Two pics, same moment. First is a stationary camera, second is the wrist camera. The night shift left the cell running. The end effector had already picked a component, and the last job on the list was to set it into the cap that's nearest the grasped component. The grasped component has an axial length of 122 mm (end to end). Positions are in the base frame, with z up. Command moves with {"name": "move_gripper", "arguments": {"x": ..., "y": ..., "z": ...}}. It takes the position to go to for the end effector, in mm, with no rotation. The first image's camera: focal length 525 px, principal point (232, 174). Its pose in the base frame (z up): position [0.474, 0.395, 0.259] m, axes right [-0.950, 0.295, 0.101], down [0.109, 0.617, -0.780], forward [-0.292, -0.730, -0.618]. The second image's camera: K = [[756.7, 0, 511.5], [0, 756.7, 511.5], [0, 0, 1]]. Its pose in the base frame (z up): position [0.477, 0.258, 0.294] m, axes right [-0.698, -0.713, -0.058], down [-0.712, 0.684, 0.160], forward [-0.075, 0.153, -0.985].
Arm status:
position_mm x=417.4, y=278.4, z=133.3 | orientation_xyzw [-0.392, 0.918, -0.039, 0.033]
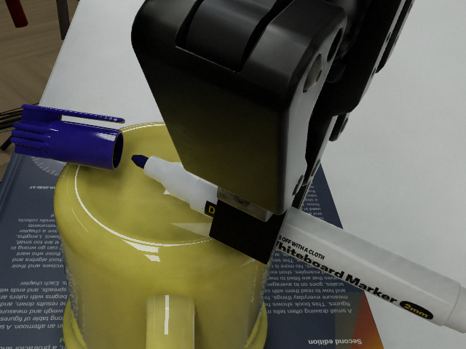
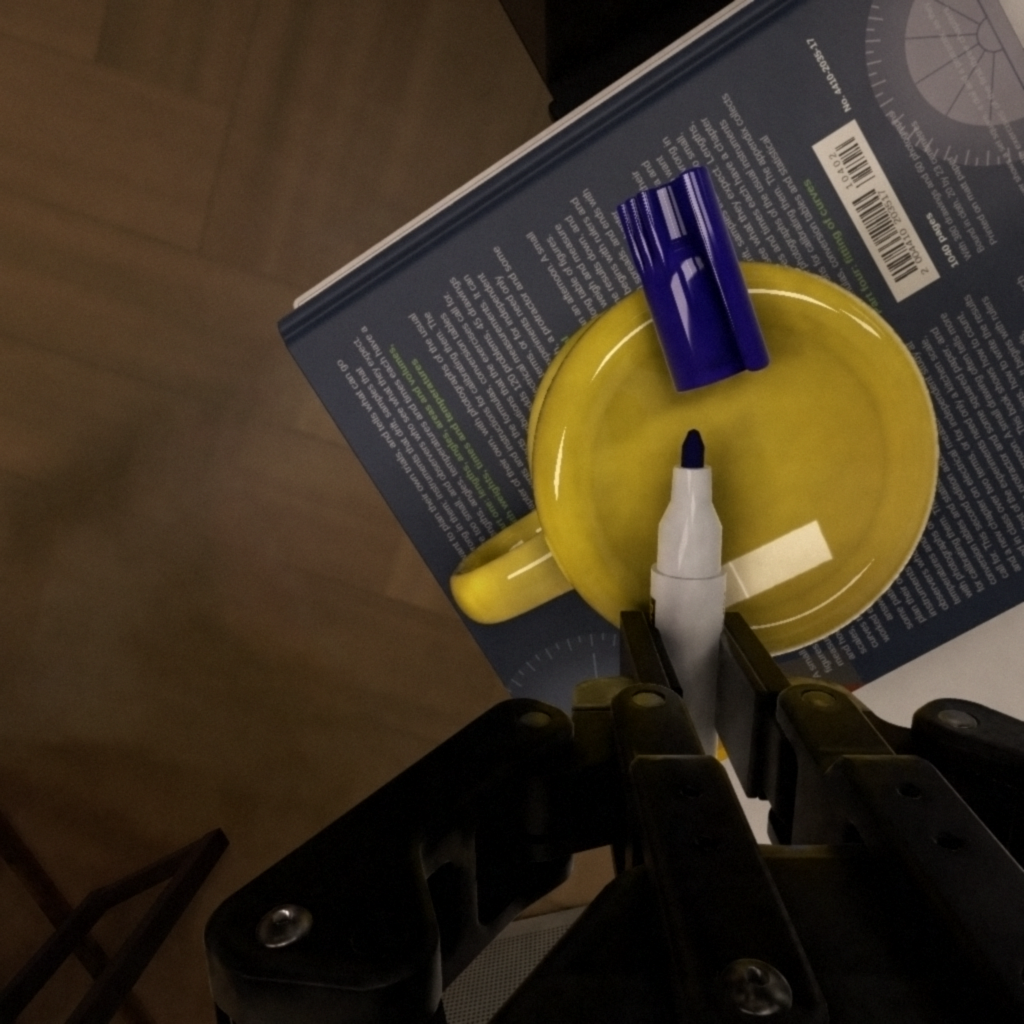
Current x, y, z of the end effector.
x=417.4, y=278.4, z=133.3
